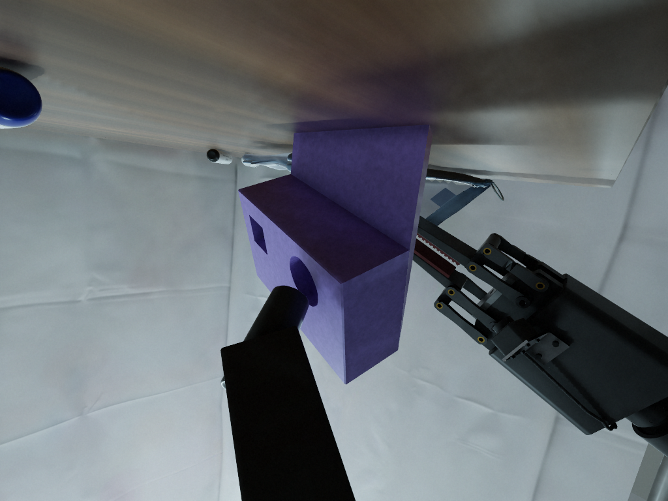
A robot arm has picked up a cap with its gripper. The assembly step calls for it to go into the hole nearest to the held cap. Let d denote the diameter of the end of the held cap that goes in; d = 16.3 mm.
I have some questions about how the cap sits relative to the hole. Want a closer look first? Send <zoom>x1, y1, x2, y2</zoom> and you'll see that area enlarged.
<zoom>210, 210, 350, 350</zoom>
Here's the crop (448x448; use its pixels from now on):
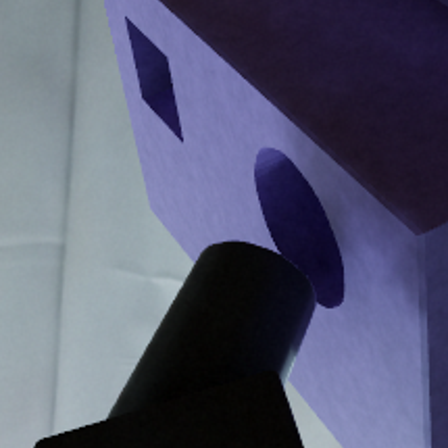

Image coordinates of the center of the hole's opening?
(297, 228)

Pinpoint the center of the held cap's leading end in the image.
(259, 278)

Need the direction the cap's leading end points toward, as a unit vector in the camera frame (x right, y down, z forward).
[0.30, -0.71, 0.64]

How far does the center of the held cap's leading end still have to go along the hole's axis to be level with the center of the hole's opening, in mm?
8 mm

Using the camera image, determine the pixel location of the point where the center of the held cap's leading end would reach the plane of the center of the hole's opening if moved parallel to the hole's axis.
(319, 249)

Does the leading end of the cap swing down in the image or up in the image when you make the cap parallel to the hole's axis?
Down

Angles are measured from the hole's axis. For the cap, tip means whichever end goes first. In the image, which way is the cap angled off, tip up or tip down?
Tip up

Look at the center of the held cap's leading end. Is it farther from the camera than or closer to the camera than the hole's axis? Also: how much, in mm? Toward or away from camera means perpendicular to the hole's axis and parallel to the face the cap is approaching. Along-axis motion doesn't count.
4 mm closer

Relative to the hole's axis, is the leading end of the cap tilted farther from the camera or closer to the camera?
Farther

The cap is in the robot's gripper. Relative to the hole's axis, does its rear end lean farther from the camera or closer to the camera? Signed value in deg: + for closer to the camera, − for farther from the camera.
21

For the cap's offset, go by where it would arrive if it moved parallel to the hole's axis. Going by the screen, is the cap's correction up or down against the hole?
The correction is up on the screen.

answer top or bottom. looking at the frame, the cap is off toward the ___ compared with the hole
bottom
